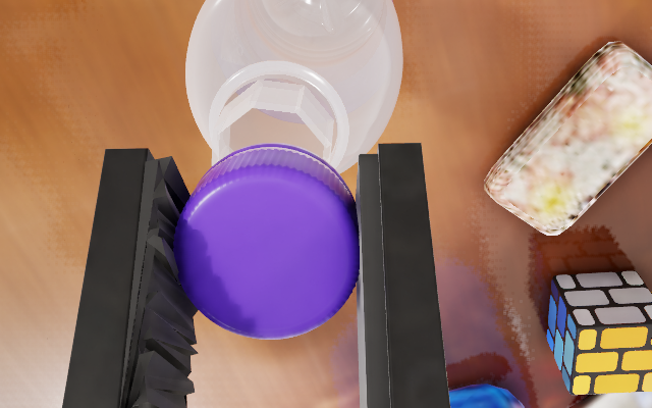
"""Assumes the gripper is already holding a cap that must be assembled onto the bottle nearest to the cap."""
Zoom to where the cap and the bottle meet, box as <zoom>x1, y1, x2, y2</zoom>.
<zoom>140, 50, 420, 330</zoom>
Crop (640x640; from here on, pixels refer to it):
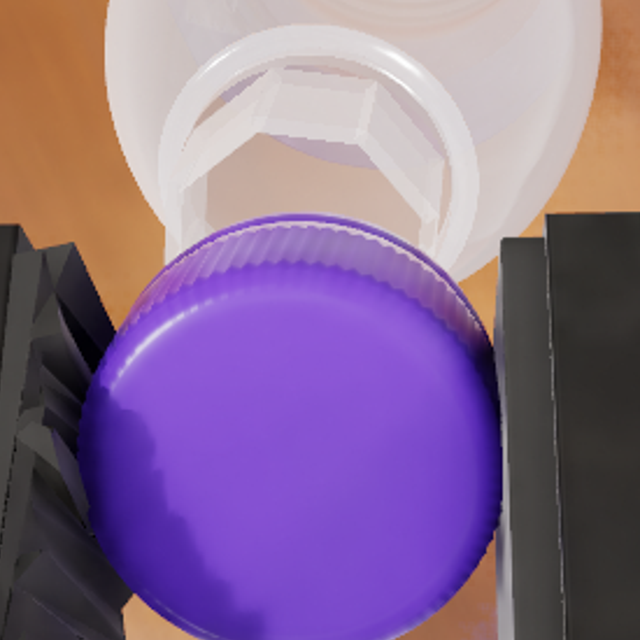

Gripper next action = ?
Swing the cap's rear end 9.7° away from the camera, pivoting on its leading end. Shift the cap 3 mm left and 5 mm toward the camera. Then guide it straight on.

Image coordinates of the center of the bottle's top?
(299, 249)

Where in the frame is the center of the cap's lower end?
(308, 393)

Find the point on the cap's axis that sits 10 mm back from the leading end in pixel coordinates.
(298, 442)

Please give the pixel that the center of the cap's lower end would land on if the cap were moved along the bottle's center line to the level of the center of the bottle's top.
(326, 307)
